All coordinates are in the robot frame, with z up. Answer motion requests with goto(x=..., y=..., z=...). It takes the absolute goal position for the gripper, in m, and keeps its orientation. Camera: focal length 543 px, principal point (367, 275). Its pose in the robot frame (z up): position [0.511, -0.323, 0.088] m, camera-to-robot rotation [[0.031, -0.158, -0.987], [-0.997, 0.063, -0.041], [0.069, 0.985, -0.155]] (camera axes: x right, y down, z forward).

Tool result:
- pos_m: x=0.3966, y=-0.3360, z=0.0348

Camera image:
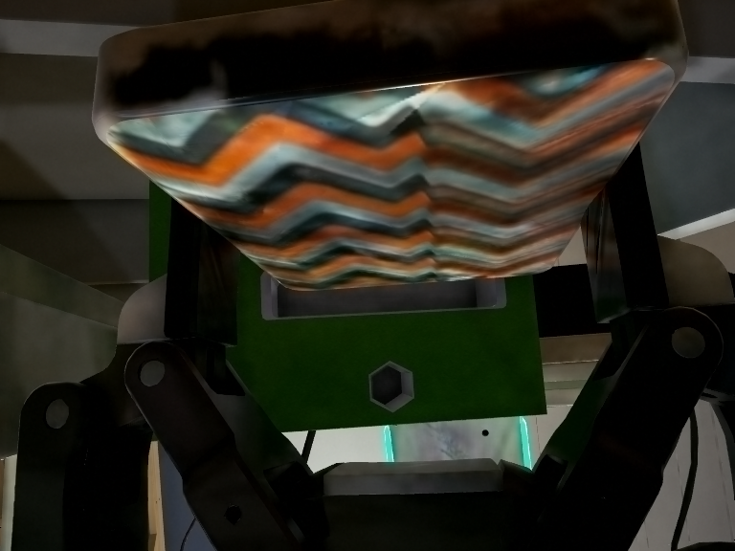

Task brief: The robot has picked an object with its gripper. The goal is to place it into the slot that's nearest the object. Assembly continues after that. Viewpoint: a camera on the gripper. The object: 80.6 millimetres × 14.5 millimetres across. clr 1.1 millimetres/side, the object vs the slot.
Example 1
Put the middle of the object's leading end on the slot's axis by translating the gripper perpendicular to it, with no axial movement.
goto(x=0.3969, y=-0.3300, z=0.0388)
